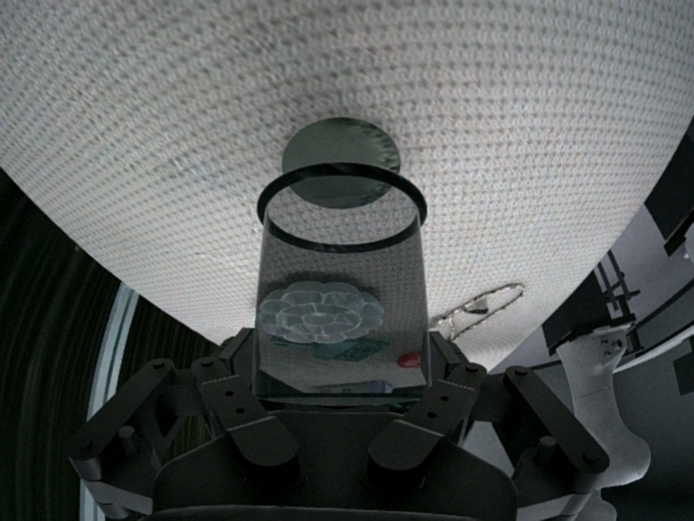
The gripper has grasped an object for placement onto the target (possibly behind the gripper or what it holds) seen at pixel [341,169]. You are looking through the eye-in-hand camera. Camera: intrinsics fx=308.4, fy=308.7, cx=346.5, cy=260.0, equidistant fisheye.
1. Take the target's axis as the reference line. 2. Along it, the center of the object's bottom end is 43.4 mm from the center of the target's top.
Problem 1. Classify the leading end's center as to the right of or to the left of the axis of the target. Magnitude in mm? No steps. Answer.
Left, 0.4 mm

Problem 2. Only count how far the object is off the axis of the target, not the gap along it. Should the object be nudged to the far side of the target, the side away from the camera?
Yes

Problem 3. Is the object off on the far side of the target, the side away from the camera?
No

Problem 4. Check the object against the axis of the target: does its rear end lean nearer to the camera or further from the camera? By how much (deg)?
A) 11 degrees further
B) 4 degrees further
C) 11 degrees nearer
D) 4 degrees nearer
A

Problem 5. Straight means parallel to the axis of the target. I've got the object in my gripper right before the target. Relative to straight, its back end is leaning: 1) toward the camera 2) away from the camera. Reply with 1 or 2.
2

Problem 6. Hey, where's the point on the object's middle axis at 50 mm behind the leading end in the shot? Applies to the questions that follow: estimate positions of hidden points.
(341,303)

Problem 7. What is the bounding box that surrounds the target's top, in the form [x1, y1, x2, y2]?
[281, 119, 400, 209]

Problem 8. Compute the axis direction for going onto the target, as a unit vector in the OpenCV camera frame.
[-0.02, -0.84, 0.54]

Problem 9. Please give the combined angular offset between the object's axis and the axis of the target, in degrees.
11 degrees

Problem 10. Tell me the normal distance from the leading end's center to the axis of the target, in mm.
6.6 mm
